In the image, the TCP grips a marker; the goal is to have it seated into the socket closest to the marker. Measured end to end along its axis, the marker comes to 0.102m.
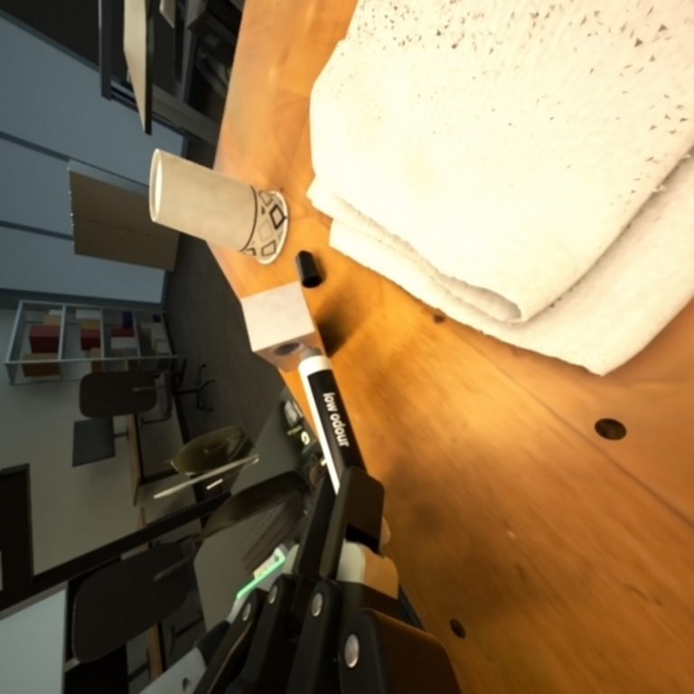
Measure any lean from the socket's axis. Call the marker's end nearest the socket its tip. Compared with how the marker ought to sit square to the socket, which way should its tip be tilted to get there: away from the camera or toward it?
Toward it
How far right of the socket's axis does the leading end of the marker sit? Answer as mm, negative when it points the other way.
11.8
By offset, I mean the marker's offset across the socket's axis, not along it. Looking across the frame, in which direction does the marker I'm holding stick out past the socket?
To the right.
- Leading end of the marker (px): (308, 346)
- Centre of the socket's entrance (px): (288, 349)
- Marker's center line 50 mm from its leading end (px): (334, 428)
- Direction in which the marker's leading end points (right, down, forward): [-0.34, -0.86, 0.37]
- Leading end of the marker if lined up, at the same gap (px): (289, 353)
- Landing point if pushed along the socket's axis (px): (307, 343)
